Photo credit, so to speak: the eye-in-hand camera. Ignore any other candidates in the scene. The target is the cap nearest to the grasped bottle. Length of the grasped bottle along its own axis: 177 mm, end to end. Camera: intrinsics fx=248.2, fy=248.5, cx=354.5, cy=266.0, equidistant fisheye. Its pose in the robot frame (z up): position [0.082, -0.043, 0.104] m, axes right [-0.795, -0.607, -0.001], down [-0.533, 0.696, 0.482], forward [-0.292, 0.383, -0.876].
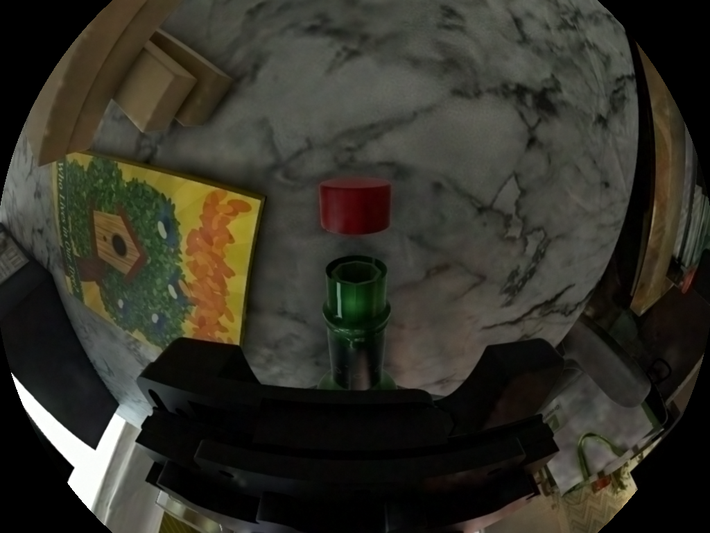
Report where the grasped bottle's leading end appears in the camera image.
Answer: (356, 268)
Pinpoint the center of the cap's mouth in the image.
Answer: (355, 222)
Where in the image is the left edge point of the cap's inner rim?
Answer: (322, 223)
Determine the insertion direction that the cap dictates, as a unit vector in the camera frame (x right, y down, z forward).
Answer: [-0.01, -0.88, -0.48]
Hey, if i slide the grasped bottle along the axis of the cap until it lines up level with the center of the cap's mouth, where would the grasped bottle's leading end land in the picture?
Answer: (355, 223)
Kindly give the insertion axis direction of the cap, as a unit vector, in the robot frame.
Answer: [0.62, -0.79, 0.00]
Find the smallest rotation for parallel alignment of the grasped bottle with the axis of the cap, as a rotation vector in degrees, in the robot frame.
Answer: [-1, 0, 0]
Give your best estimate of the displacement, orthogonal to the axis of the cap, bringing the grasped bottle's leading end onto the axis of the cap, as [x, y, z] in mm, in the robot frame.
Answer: [-0.1, 0.0, -1.6]
